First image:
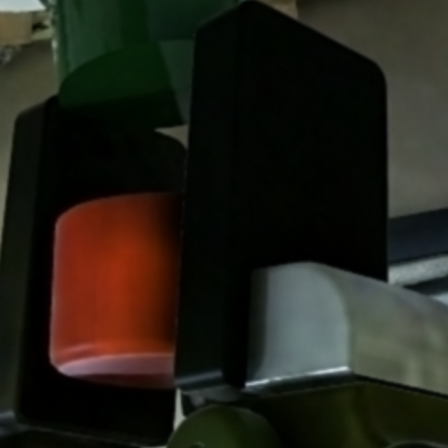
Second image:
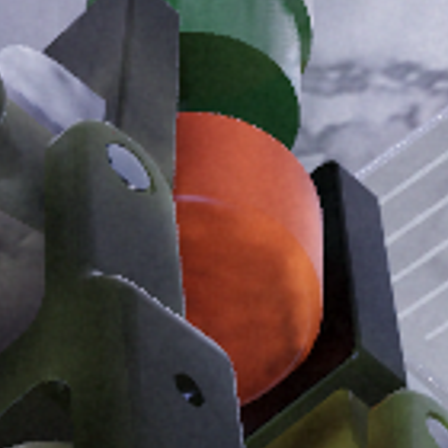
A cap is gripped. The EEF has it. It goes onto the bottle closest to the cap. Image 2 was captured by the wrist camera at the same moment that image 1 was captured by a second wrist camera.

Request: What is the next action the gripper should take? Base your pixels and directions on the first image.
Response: Swing the cap's rear end 8 degrees right, pivoting on its leading end. Then slide it straight on.
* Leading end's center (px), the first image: (178, 228)
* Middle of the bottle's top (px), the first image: (160, 89)
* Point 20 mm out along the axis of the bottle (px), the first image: (182, 263)
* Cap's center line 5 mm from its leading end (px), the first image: (178, 274)
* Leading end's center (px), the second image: (191, 221)
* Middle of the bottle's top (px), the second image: (193, 117)
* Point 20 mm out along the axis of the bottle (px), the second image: (187, 245)
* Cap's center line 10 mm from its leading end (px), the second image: (186, 279)
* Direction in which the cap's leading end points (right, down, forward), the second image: [0.09, -0.54, 0.84]
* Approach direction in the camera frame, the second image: [0.06, -0.65, 0.75]
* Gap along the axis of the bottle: 16 mm
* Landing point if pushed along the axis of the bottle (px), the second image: (196, 118)
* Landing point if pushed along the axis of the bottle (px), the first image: (161, 87)
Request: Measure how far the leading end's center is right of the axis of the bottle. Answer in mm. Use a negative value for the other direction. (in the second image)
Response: 0
